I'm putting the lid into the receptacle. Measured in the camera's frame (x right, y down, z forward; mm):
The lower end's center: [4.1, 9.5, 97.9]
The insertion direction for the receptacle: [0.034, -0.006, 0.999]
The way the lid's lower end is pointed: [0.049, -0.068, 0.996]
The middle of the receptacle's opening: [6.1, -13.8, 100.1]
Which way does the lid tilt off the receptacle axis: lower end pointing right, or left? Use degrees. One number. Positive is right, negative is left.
1
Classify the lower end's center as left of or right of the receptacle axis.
left
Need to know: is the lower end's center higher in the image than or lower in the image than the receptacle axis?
lower
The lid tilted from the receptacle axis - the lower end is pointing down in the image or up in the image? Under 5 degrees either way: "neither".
neither
